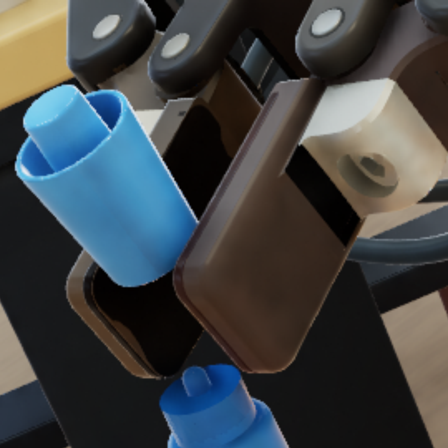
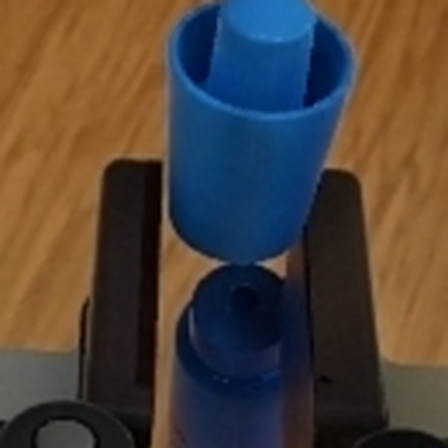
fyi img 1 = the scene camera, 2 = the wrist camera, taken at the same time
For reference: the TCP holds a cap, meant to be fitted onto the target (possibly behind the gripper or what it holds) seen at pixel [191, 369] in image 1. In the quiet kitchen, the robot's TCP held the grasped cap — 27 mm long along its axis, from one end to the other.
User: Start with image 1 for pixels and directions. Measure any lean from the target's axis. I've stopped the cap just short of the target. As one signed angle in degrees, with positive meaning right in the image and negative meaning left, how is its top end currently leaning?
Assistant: -11°
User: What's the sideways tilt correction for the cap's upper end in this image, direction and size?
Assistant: Right, 11°
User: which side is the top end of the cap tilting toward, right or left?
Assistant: left
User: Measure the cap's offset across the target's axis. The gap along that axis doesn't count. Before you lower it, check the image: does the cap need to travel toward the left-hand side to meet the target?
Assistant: Yes
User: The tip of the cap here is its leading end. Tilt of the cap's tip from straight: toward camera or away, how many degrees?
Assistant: Away, 5°
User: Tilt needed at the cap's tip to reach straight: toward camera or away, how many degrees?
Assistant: Toward, 5°
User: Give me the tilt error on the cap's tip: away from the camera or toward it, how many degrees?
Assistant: Away from the camera, 5°
